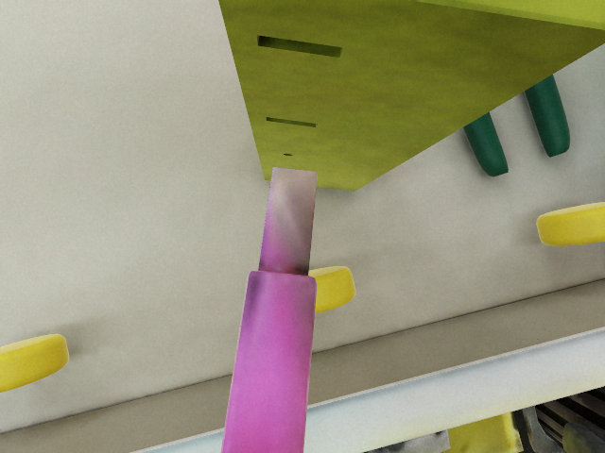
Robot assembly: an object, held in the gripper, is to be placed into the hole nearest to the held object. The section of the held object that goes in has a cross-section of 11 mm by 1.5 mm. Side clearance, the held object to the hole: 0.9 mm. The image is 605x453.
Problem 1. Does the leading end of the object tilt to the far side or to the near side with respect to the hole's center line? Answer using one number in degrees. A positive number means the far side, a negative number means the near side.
21
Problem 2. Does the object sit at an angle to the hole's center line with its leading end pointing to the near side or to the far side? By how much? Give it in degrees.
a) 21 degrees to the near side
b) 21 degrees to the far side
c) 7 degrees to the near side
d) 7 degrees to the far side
b
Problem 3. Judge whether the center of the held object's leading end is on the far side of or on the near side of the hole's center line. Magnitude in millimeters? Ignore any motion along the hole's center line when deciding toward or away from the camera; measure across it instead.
near side, 2.9 mm
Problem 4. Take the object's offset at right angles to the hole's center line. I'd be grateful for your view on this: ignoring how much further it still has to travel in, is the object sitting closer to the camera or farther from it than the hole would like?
closer
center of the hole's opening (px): (291, 122)
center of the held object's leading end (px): (295, 170)
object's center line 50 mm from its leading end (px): (269, 391)
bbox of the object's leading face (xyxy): [272, 166, 317, 174]
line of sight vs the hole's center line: 74 degrees
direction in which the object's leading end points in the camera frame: [0.09, -0.92, 0.38]
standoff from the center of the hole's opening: 12.5 mm
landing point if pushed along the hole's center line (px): (301, 120)
